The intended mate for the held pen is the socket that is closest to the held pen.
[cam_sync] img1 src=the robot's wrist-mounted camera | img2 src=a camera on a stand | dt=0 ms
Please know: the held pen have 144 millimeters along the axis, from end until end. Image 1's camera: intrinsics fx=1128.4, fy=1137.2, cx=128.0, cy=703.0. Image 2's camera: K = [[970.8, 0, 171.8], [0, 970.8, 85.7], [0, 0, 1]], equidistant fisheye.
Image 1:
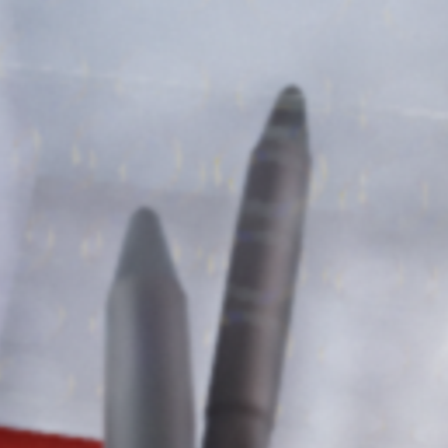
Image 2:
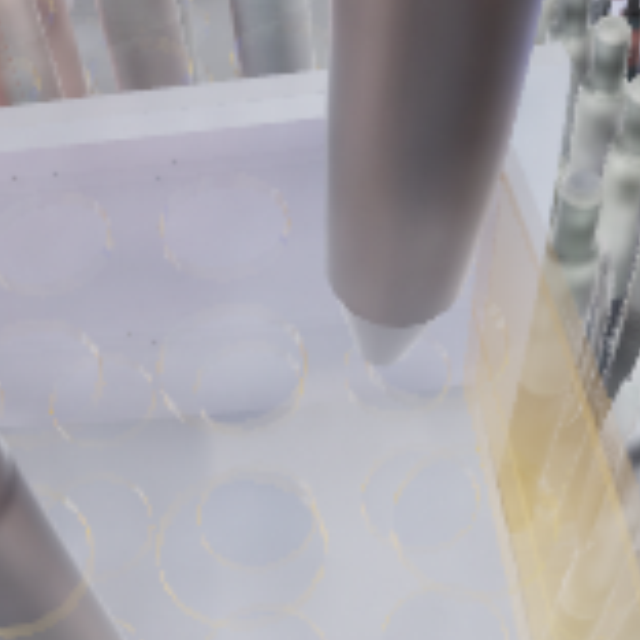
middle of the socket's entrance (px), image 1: (125, 162)
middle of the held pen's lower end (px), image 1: (144, 213)
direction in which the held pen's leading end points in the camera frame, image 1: [-0.02, -0.95, 0.31]
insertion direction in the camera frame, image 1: [0.16, -0.95, 0.28]
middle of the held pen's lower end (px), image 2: (381, 351)
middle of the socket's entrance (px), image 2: (437, 336)
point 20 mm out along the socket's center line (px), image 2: (455, 160)
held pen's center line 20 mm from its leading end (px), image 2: (406, 207)
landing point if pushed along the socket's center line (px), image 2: (379, 368)
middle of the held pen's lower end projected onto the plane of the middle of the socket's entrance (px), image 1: (147, 196)
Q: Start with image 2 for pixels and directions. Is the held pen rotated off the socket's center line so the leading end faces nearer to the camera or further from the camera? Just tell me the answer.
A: further
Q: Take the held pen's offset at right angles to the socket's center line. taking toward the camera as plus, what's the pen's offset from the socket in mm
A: +3.8 mm
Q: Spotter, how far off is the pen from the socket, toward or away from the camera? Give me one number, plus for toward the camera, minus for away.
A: +3.8 mm
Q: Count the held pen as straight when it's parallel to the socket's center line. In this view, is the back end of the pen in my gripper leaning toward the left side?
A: No
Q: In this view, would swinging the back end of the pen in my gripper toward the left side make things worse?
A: No
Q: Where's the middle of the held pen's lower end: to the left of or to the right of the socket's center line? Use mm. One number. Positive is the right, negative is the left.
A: -4.5
